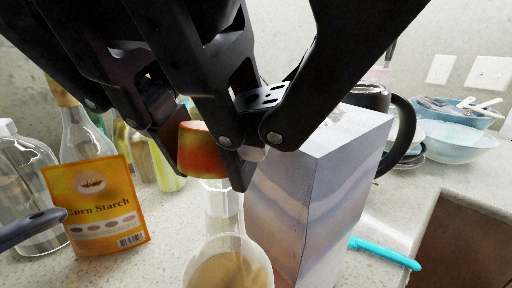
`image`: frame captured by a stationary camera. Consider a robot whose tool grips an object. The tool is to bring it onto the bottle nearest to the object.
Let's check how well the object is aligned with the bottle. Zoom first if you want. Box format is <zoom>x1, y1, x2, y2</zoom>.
<zoom>130, 90, 270, 230</zoom>
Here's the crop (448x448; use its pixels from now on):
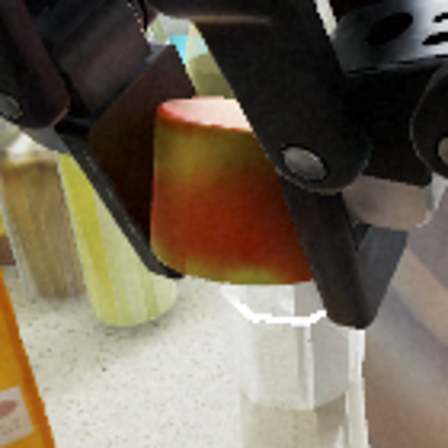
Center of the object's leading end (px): (250, 251)
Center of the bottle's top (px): (294, 278)
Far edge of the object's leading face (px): (247, 223)
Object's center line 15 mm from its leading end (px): (259, 162)
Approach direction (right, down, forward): [-0.02, 0.89, 0.46]
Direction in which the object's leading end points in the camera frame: [-0.13, 0.97, 0.21]
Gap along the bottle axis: 10 mm
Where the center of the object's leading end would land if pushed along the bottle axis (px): (255, 298)
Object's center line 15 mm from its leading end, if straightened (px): (243, 169)
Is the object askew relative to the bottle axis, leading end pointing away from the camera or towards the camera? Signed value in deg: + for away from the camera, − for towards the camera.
-13.6
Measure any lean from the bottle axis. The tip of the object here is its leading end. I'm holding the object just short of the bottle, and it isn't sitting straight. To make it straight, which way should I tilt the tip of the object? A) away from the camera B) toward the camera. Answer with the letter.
A
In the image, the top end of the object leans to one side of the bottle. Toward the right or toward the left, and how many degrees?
Toward the right, 9.4°
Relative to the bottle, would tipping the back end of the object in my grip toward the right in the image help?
No
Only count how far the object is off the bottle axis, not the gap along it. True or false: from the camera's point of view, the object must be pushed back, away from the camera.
True
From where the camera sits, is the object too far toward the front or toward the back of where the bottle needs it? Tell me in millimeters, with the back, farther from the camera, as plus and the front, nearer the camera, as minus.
-5 mm
